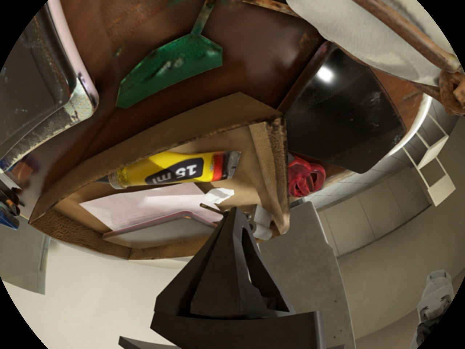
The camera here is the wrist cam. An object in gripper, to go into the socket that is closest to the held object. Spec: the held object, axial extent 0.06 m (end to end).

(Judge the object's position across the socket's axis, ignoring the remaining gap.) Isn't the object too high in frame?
Yes
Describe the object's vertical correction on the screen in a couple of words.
Move it down
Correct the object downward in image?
Yes
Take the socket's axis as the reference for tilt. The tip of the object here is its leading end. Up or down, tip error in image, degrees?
Up 8°
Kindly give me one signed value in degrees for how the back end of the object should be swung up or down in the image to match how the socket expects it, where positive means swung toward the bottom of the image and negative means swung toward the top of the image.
-8°
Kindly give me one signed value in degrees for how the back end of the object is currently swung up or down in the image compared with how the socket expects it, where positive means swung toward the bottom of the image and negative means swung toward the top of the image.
+8°
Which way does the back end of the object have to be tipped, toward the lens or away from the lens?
Away from the lens
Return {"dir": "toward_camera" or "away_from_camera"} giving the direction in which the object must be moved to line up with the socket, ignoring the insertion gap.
{"dir": "away_from_camera"}
